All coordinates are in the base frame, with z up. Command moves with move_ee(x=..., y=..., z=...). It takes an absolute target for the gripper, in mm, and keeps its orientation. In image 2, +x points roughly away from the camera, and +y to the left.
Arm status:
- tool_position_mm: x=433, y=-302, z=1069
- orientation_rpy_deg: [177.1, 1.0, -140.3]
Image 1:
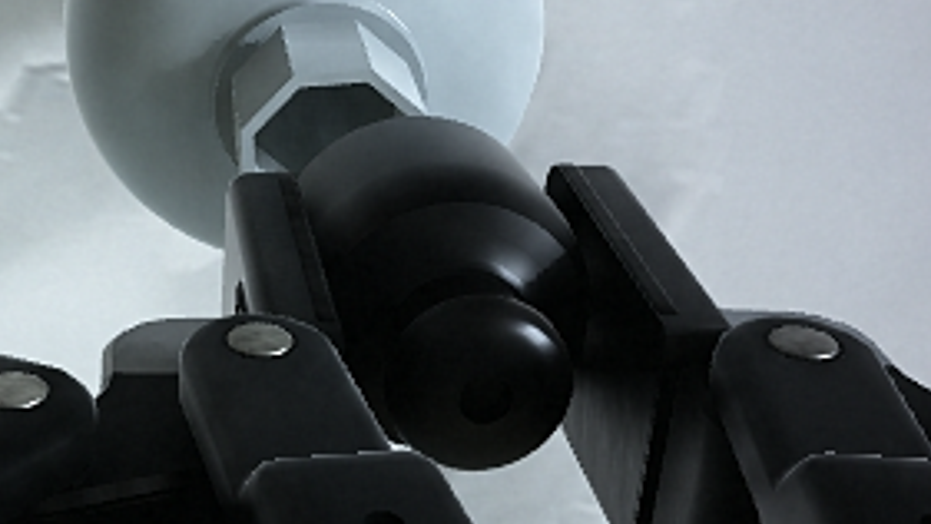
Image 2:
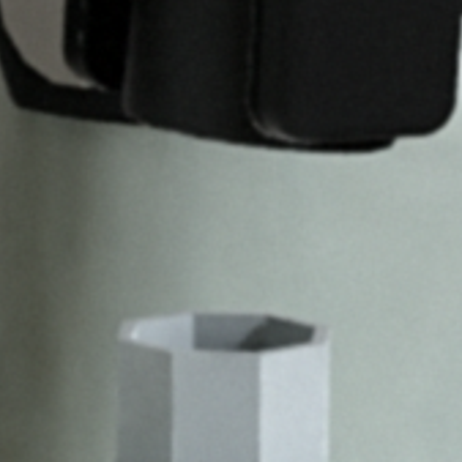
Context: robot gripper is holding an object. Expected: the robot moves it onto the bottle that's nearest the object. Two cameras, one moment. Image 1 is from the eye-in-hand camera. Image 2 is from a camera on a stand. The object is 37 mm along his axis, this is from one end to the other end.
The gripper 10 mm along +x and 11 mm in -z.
move_ee(x=443, y=-302, z=1058)
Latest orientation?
[177.1, 1.0, -140.3]
